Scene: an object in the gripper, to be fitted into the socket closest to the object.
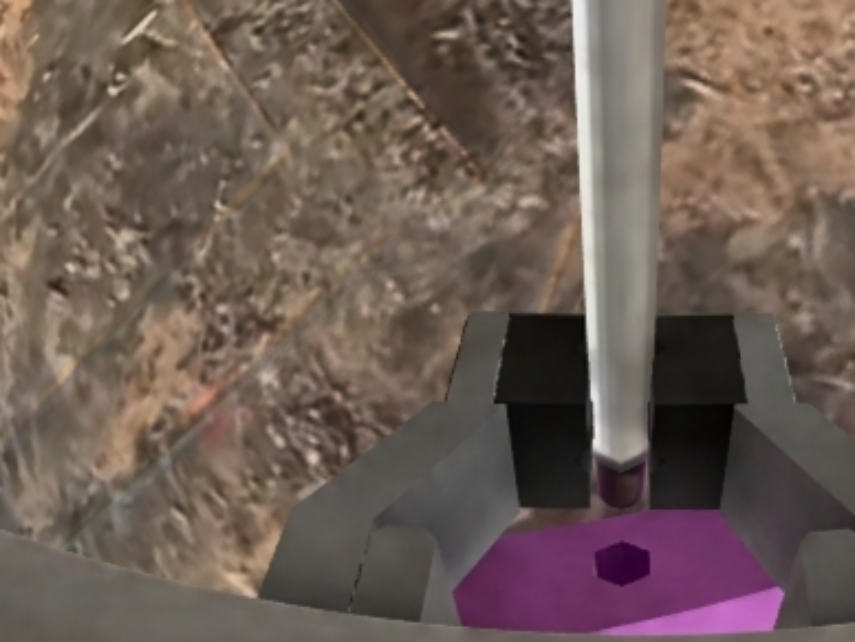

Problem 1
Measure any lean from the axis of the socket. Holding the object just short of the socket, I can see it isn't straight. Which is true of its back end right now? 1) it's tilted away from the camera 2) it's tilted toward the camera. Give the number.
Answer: 2
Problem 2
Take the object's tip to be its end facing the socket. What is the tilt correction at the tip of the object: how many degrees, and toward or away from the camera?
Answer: 17° toward the camera
